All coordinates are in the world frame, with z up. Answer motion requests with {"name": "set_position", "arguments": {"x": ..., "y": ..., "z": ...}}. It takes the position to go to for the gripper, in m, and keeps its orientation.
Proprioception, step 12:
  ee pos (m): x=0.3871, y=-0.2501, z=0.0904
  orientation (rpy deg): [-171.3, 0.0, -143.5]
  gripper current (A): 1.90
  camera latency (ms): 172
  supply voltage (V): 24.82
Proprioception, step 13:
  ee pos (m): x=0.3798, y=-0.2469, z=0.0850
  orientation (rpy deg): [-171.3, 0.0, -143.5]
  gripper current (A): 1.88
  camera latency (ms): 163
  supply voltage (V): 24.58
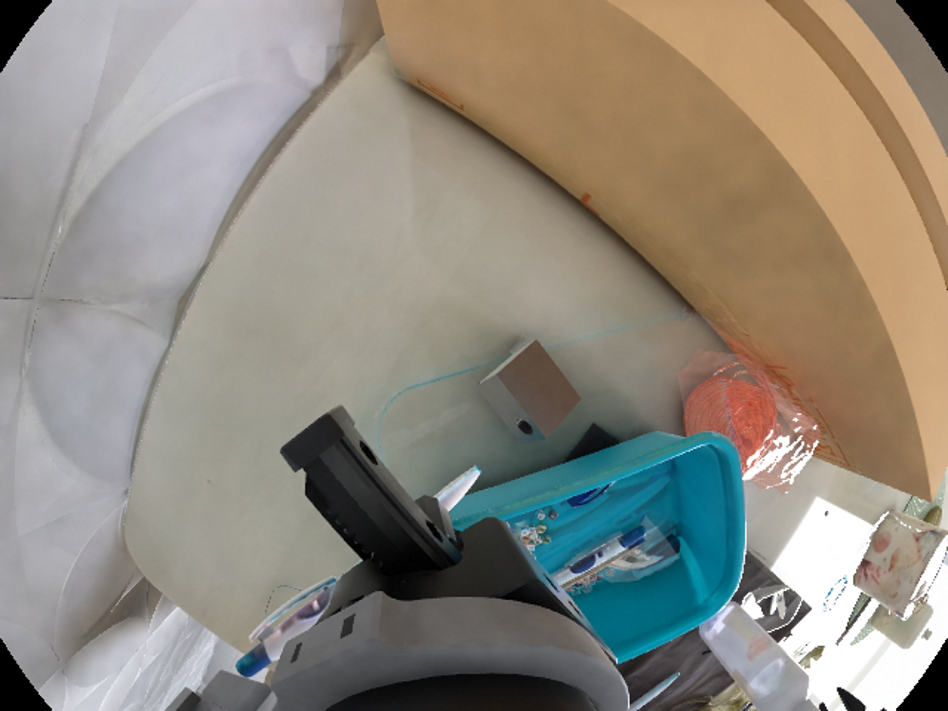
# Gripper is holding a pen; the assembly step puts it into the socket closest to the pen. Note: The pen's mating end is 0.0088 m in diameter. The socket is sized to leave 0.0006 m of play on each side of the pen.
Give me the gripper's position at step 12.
x=0.3871, y=-0.2501, z=0.0904

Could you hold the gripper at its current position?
{"name": "set_position", "arguments": {"x": 0.3798, "y": -0.2469, "z": 0.0850}}
